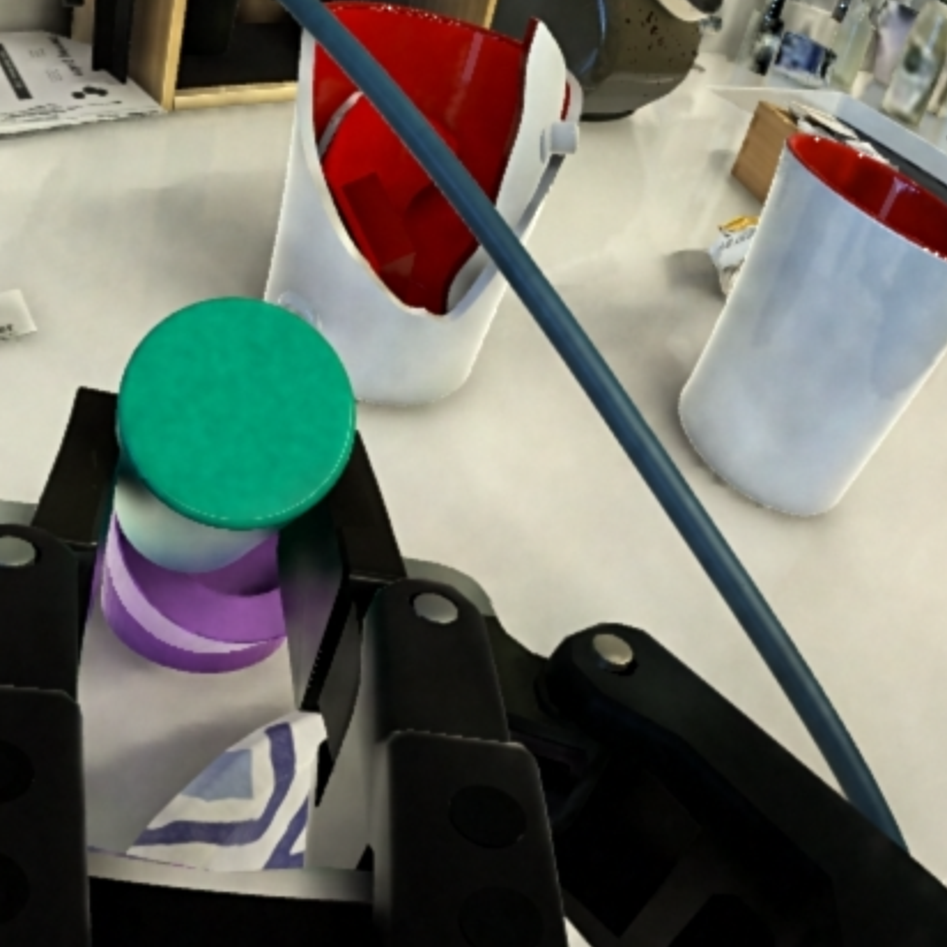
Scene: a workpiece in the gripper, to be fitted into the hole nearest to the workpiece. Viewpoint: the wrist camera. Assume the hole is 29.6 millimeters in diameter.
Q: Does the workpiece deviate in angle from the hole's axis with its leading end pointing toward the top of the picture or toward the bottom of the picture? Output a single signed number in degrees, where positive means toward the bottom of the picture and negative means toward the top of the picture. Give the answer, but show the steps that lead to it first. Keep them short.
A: Leading end at [192, 495]
50 mm back along its center line: [228, 429]
If it were straight, that would be at [242, 409]
The difference has a component of 20.2 px toward the bottom of the picture
At about 7.47 px/mm, that's 20.2 / 7.47 = 2.7 mm
Its tail end leans asin(2.7 / 50) = 3° that way, so its leading end points toward the top of the picture
Answer: -3

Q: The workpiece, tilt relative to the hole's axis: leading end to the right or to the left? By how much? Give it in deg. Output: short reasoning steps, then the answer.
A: Leading end at [192, 495]
50 mm back along its center line: [228, 429]
If it were straight, that would be at [242, 409]
The difference has a component of 14.3 px to the left
At about 7.73 px/mm, that's 14.3 / 7.73 = 1.8 mm
Its tail end leans asin(1.8 / 50) = 2° that way, so its leading end points to the right
Answer: right, 2°

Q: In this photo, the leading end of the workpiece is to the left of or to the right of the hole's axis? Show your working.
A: Leading end at [192, 495], hole at [242, 517]
Gap along the axis ≈ 3.6 mm
Pushed straight in, it lands at [189, 500]
Its miss has a component of 52.1 px to the left
Scale that way ≈ 5.35 px/mm
Offset = 52.1 / 5.35 = 9.7 mm
Answer: left

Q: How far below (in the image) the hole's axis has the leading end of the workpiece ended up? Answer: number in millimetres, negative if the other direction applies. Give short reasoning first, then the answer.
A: Leading end at [192, 495], hole at [242, 517]
Gap along the axis ≈ 3.6 mm
Pushed straight in, it lands at [189, 500]
Its miss has a component of 16.4 px toward the top of the picture
Scale that way ≈ 5.26 px/mm
Offset = 16.4 / 5.26 = 3.1 mm
Answer: -3.1
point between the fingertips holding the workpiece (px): [211, 474]
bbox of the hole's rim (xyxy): [162, 441, 318, 596]
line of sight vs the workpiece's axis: 11°
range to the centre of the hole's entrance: 16.6 cm
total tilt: 4°
